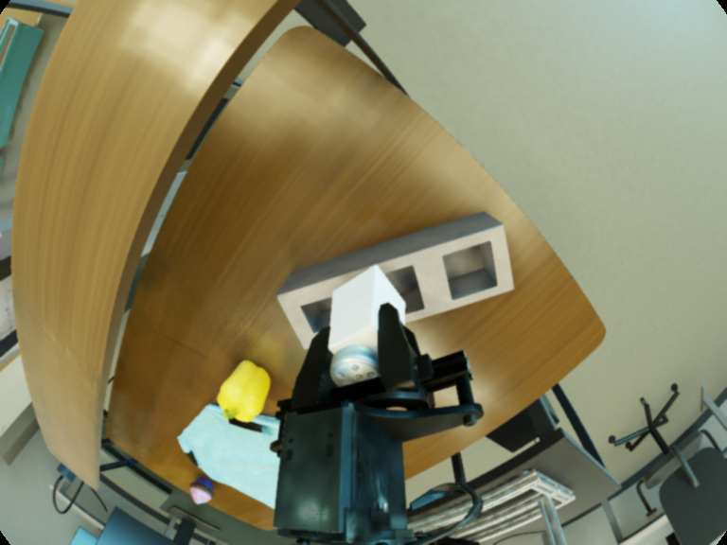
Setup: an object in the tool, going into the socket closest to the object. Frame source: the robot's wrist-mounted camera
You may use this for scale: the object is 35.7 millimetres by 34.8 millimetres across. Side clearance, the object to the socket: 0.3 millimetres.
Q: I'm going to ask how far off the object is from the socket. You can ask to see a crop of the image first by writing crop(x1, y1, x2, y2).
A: crop(250, 190, 480, 420)
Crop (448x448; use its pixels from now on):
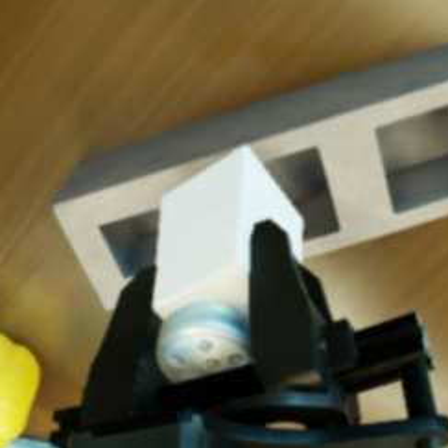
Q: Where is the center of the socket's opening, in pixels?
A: [282, 203]
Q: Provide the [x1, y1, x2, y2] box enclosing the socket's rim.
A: [218, 145, 343, 257]
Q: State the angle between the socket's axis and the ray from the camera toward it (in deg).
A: 27 degrees
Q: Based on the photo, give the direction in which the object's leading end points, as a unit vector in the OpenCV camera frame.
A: [0.05, -0.47, 0.88]
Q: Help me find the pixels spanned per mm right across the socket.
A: 2.8
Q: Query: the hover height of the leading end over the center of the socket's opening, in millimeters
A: 15.2 mm
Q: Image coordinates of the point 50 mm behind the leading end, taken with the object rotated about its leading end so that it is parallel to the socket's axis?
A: [226, 297]
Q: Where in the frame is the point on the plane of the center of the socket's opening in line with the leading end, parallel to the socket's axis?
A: [234, 188]
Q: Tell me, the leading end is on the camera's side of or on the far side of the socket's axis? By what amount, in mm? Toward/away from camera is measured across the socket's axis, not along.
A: camera's side, 6.4 mm
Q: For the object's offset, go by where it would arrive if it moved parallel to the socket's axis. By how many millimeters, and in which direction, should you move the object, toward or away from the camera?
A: 6.4 mm away from the camera
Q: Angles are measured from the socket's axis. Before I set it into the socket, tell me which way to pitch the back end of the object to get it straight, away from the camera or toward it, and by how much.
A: Toward the camera by 5°
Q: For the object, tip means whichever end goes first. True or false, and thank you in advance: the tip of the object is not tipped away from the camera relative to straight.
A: True
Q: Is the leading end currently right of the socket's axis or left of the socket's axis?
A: left
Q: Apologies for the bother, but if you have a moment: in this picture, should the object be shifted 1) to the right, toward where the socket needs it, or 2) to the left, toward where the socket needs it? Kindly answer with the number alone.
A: 1
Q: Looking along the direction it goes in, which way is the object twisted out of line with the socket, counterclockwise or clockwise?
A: It's twisted 17° counterclockwise out of line.
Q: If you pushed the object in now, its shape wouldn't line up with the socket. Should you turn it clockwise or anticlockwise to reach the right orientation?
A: Turn it clockwise.
